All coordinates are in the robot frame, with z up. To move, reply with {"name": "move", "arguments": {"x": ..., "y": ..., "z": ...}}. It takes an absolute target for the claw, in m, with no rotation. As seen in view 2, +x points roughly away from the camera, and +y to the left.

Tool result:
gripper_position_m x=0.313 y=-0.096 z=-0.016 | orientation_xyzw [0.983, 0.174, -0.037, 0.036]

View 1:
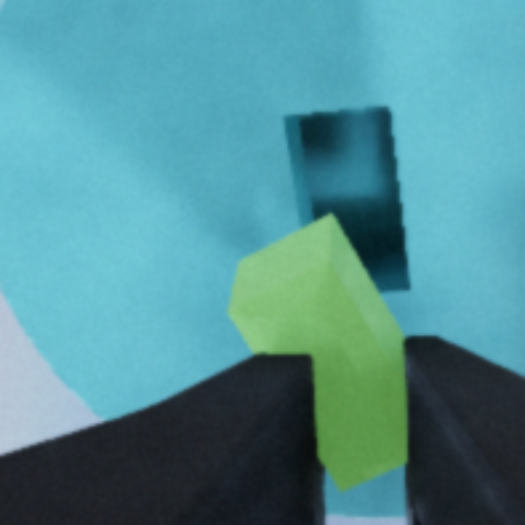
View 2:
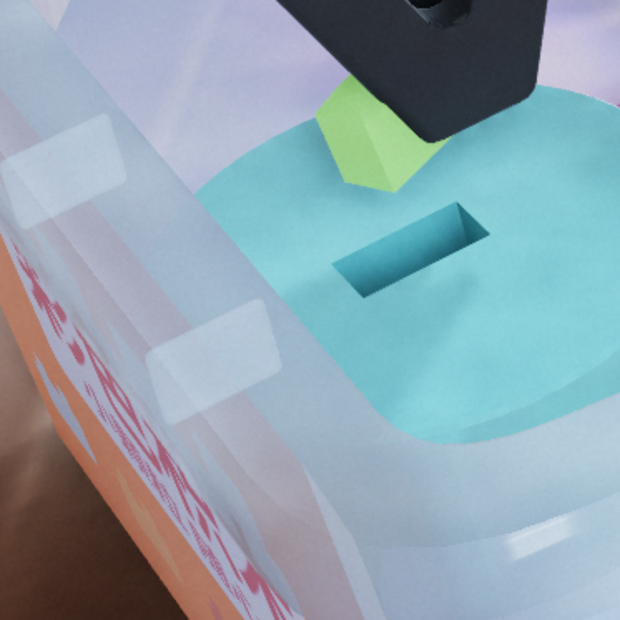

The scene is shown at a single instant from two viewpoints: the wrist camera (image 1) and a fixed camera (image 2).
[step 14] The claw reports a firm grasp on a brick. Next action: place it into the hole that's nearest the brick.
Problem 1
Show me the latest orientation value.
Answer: [0.983, 0.174, -0.037, 0.036]
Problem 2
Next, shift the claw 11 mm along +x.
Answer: {"name": "move", "arguments": {"x": 0.324, "y": -0.096, "z": -0.016}}
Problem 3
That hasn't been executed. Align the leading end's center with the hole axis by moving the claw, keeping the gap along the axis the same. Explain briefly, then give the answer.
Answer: Now at x=0.313 y=-0.096 z=-0.016
Move by x=-0.001 y=0.003 z=0.000
x: 0.313 - 0.001 = 0.312
y: -0.096 + 0.003 = -0.093
z: -0.016 + 0.000 = -0.016
So: {"name": "move", "arguments": {"x": 0.312, "y": -0.093, "z": -0.016}}
